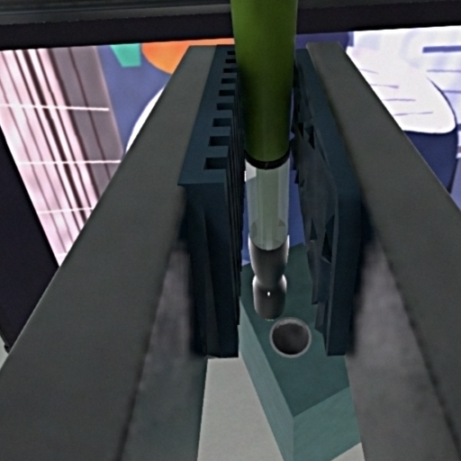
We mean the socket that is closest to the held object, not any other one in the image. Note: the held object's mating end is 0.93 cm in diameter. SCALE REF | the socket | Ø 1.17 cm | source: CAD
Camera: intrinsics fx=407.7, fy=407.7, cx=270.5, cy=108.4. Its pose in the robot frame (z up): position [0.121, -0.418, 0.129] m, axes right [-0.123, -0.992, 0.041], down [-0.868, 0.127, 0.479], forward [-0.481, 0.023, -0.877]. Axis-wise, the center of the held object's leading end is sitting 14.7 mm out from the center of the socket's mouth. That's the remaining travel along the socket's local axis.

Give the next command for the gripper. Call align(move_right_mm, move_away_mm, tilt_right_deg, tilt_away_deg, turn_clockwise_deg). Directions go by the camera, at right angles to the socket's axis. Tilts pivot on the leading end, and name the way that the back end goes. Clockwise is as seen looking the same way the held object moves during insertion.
align(6.2, -0.4, -1, 13, 0)
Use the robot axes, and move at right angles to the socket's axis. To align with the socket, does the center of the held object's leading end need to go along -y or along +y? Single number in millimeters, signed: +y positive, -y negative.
-6
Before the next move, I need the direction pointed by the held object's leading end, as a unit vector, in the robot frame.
[-0.97, 0.10, -0.22]
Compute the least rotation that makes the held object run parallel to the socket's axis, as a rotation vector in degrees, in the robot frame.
[1, 13, 0]
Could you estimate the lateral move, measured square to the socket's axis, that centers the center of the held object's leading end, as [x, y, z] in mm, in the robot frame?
[-0.6, -6.1, 0.7]
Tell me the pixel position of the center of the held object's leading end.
[269, 305]
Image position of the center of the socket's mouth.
[290, 336]
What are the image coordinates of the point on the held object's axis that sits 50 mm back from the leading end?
[268, 208]
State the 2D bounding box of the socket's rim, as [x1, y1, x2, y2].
[272, 319, 308, 354]
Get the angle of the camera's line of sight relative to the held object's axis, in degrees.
22.9°
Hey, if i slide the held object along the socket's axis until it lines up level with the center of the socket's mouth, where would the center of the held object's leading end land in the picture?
[271, 335]
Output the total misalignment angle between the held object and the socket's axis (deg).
12.6°
